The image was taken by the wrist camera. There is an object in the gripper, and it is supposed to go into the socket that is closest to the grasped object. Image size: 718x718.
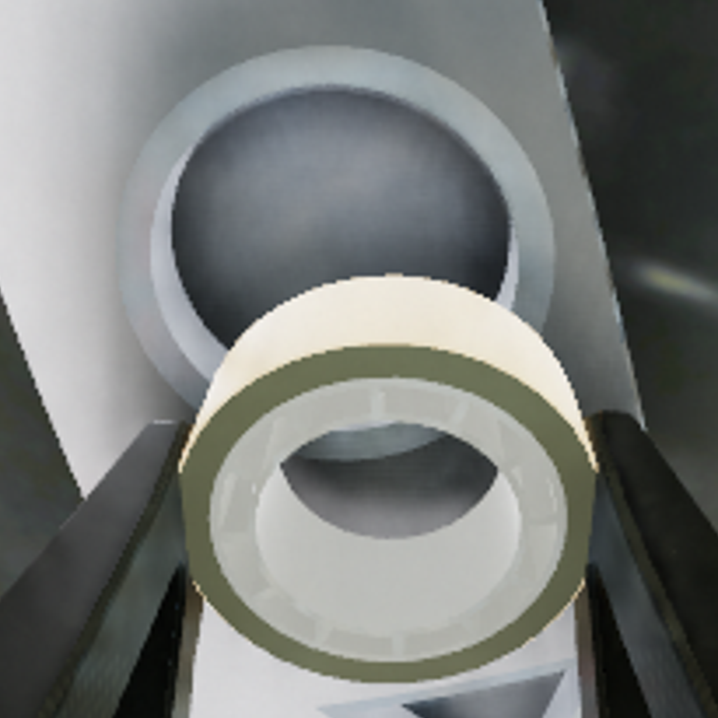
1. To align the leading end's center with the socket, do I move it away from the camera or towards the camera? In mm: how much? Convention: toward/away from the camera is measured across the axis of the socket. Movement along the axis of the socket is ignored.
towards, 17.1 mm
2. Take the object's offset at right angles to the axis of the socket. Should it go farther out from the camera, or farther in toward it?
Farther in toward the camera, 17.1 mm.
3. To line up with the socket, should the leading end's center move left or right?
left
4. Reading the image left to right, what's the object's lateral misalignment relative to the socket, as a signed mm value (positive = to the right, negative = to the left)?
+9.4 mm
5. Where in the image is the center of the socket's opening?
(331, 267)
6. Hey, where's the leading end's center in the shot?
(390, 447)
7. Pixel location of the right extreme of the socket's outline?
(515, 290)
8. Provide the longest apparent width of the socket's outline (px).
369 px
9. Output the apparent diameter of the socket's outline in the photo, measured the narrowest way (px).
343 px
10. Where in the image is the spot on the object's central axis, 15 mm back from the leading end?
(388, 520)
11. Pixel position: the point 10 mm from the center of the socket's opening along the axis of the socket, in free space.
(323, 298)
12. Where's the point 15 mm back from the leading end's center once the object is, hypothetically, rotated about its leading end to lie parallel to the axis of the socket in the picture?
(385, 520)
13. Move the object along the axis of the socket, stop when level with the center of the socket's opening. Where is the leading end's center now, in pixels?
(392, 408)
